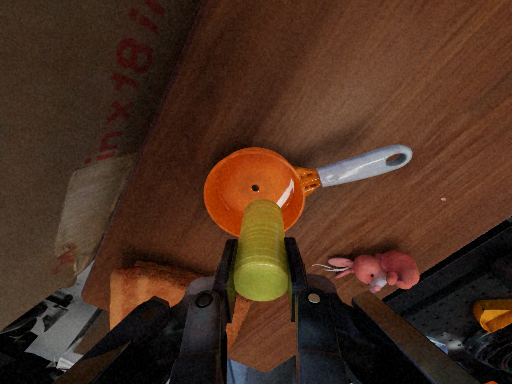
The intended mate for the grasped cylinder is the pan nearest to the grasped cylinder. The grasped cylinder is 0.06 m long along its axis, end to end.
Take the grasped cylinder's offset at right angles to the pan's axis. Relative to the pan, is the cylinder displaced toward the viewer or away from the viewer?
Toward the viewer
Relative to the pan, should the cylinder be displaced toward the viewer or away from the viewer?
Away from the viewer
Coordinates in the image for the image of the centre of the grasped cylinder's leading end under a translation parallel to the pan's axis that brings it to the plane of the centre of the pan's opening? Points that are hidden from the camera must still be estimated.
(263, 197)
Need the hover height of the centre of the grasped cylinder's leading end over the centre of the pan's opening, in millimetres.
28.2 mm
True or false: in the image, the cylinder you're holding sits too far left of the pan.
False
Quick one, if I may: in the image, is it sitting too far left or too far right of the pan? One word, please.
right
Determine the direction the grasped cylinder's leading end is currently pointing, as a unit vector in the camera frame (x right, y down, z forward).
[0.05, -0.47, 0.88]
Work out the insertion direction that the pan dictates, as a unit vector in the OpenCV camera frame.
[0.05, -0.46, 0.88]
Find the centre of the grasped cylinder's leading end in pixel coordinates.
(262, 215)
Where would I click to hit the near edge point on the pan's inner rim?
(256, 153)
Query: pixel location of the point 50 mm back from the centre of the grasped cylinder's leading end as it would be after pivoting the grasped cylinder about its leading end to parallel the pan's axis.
(261, 267)
